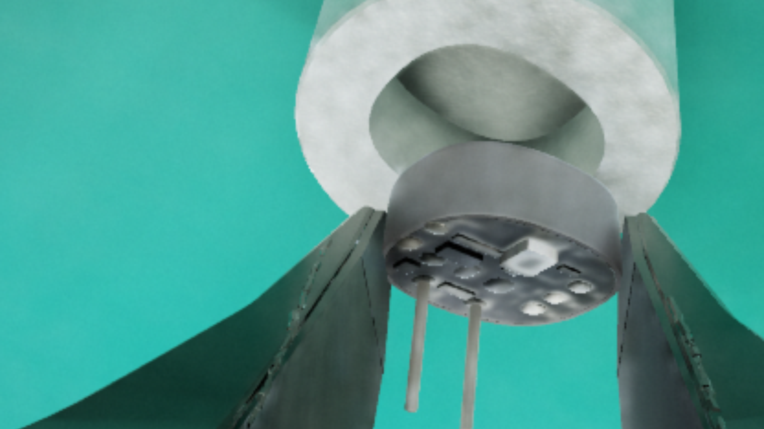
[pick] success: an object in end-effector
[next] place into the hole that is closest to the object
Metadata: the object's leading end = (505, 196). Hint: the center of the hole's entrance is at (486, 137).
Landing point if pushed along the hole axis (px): (509, 155)
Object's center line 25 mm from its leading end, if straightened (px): (489, 362)
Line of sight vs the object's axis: 59.5 degrees
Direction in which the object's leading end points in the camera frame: [0.04, -0.82, 0.57]
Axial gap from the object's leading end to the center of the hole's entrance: 7.4 mm
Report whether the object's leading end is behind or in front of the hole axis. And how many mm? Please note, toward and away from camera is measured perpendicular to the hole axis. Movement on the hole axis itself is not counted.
Behind, 2.6 mm
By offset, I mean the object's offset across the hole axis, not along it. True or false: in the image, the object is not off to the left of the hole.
True
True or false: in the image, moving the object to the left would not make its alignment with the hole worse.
True
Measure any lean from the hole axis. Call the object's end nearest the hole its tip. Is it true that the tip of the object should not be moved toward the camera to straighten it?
Yes
